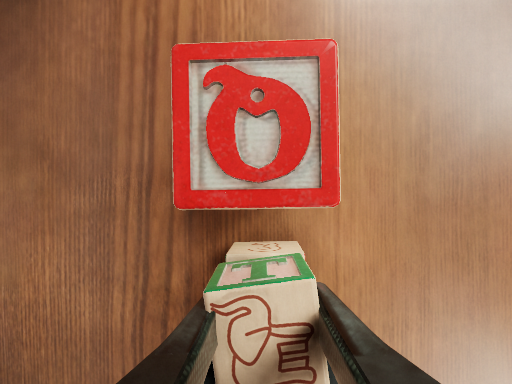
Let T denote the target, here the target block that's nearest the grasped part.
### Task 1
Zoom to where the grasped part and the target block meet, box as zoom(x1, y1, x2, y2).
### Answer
zoom(210, 200, 350, 340)
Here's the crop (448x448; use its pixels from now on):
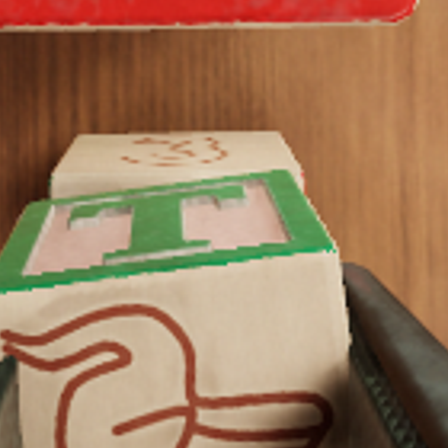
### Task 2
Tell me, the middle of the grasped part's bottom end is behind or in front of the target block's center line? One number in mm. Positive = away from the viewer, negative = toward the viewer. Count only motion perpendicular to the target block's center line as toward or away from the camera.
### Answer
-0.1
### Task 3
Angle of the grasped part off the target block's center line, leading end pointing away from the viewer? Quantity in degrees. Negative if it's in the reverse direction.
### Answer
-1
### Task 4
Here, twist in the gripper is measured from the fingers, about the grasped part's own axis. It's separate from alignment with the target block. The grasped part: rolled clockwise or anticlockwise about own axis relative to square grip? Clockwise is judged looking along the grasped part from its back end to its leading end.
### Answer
anticlockwise
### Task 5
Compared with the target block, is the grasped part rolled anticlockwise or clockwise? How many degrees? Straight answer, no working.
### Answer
6° anticlockwise
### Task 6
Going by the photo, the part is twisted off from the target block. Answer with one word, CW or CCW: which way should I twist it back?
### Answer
CW
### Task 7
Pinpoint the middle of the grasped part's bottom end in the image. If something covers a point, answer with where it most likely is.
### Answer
(175, 317)
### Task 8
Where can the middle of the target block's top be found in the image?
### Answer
(178, 300)
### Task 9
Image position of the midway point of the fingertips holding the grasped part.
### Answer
(176, 326)
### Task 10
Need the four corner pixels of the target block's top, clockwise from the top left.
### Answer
(46, 175), (306, 170), (312, 426), (52, 428)
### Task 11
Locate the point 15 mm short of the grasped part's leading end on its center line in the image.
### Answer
(178, 376)
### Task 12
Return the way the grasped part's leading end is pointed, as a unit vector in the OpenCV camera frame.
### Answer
[0.01, -0.02, 1.00]
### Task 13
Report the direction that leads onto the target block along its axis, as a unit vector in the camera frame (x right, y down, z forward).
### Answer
[0.04, 0.00, 1.00]
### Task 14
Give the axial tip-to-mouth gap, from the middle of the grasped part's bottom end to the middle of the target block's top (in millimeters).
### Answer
6.0
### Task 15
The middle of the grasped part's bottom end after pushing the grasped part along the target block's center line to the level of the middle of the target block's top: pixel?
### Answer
(176, 299)
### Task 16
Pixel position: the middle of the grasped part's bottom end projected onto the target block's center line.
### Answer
(178, 318)
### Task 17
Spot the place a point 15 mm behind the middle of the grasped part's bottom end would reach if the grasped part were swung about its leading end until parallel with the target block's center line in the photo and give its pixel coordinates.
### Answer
(174, 373)
